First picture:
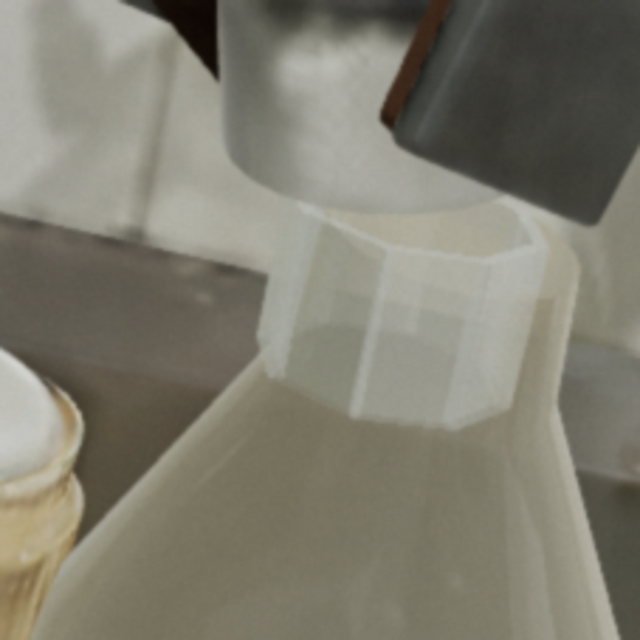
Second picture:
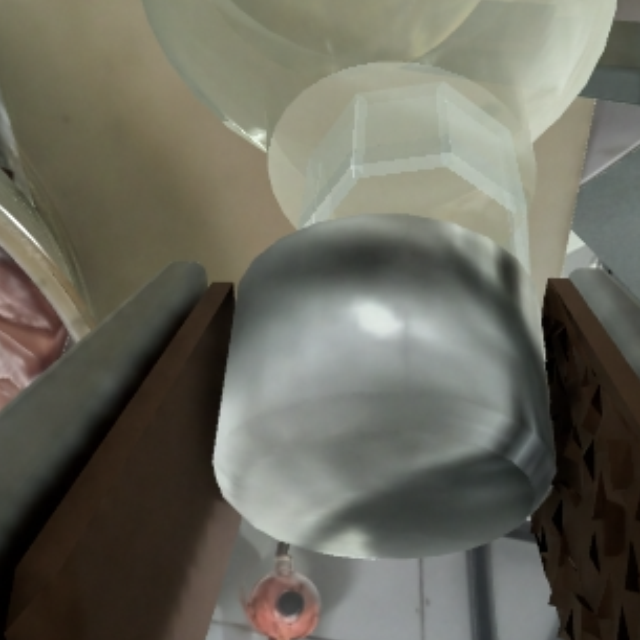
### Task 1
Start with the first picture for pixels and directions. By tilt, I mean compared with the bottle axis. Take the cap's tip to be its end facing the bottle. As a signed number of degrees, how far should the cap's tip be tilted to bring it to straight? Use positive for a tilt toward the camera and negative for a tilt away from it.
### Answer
+11°
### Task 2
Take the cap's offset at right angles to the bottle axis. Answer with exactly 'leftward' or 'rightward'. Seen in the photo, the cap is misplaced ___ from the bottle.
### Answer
leftward
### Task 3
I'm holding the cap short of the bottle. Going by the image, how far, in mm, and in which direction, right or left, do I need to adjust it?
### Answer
4 mm, right
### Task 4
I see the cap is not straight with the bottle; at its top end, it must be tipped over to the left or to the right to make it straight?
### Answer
It must be tipped to the right.
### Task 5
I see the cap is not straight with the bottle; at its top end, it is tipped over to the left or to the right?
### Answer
It is tipped to the left.
